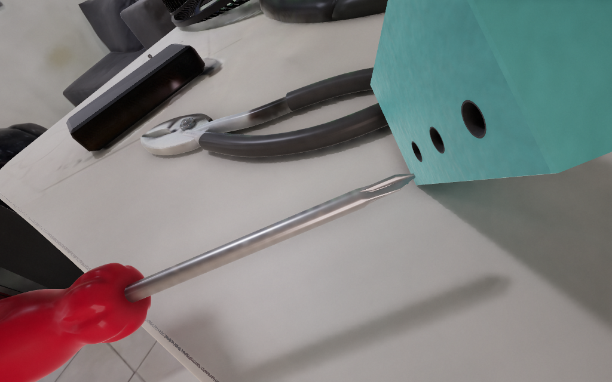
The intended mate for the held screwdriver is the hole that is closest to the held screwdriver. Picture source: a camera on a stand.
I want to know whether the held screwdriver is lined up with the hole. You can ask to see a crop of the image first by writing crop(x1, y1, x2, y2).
crop(310, 50, 530, 270)
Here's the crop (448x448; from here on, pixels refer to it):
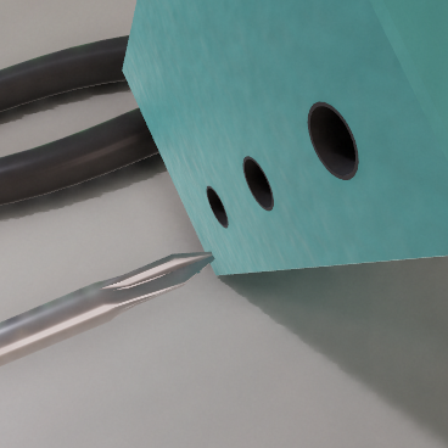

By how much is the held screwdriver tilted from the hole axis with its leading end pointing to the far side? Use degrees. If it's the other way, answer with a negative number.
1

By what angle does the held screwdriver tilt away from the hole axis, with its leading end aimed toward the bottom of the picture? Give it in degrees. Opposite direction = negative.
1

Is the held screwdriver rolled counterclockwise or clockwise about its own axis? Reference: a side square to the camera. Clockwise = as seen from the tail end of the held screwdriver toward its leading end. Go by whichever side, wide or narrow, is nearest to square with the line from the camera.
Counterclockwise

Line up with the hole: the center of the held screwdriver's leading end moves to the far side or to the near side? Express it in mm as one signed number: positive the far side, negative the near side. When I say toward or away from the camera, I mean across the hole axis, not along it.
-3.5
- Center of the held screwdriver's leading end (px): (212, 256)
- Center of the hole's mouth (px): (257, 183)
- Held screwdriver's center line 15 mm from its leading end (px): (108, 299)
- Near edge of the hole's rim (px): (266, 178)
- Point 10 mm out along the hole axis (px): (183, 216)
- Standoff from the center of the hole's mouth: 8.0 mm
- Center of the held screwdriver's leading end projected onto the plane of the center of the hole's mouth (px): (269, 231)
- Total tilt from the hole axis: 1°
